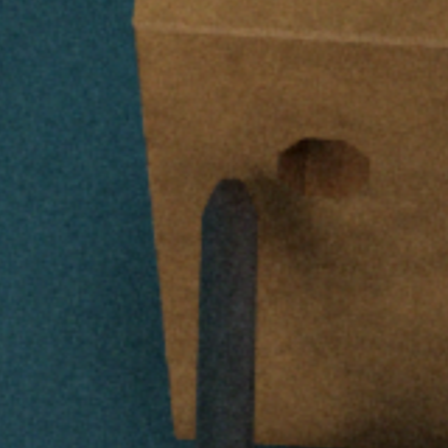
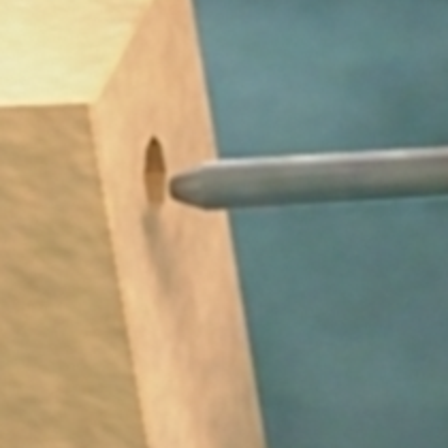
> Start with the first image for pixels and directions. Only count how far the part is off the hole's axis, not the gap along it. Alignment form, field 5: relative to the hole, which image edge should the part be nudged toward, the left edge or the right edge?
Right edge
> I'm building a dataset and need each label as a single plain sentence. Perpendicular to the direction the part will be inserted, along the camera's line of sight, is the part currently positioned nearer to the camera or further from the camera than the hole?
It is positioned nearer to the camera.
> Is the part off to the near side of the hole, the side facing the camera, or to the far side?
near
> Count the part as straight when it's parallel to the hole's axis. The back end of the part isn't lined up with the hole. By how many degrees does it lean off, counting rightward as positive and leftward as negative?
+3°
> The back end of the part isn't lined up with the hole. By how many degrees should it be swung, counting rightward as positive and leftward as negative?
-3°
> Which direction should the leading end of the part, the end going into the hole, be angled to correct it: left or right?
right
